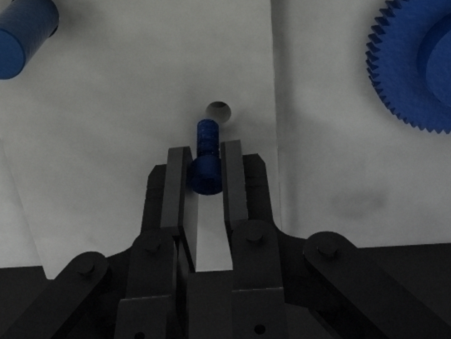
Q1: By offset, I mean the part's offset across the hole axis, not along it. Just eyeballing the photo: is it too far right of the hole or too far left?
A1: It's too far left.
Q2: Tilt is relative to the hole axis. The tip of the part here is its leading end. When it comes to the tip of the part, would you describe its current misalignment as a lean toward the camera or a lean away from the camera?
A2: Toward
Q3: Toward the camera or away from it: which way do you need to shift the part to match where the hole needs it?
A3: Toward
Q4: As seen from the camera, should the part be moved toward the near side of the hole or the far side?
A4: near
